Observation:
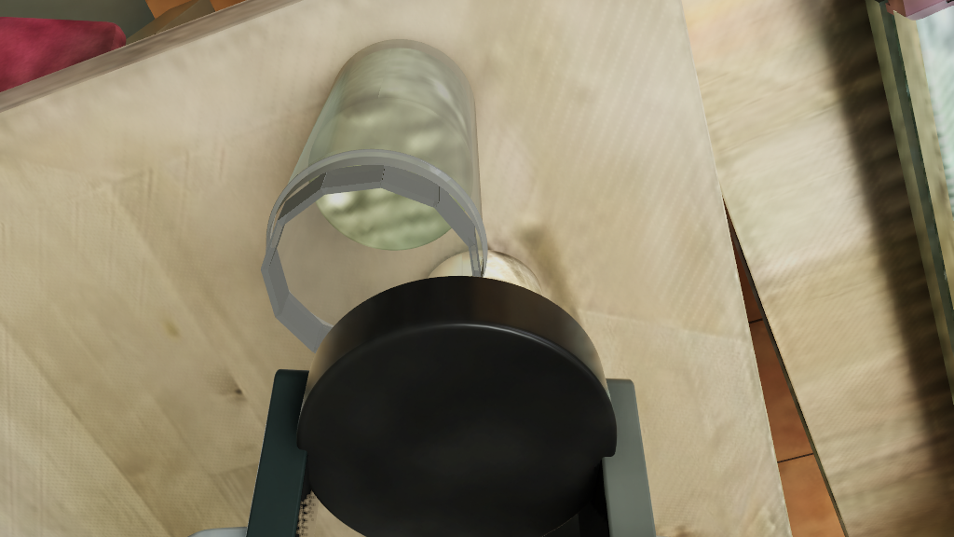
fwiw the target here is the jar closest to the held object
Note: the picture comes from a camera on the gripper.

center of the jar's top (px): (373, 282)
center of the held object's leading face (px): (456, 399)
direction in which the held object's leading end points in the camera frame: [-0.03, -0.53, 0.85]
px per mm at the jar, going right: 5.0
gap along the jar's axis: 31.5 mm
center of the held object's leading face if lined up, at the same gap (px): (355, 380)
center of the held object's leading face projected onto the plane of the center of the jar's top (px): (457, 299)
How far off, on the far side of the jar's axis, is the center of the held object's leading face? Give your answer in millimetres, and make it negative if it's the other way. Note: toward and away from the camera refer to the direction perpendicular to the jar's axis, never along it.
2.4
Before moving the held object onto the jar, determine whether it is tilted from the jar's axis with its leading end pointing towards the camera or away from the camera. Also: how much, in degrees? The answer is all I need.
towards, 1 deg
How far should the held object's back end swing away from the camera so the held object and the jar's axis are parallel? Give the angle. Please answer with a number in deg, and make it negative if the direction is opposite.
-1
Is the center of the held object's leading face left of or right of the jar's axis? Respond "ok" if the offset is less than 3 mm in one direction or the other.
right
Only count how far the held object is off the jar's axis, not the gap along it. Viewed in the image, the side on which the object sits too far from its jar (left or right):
Right
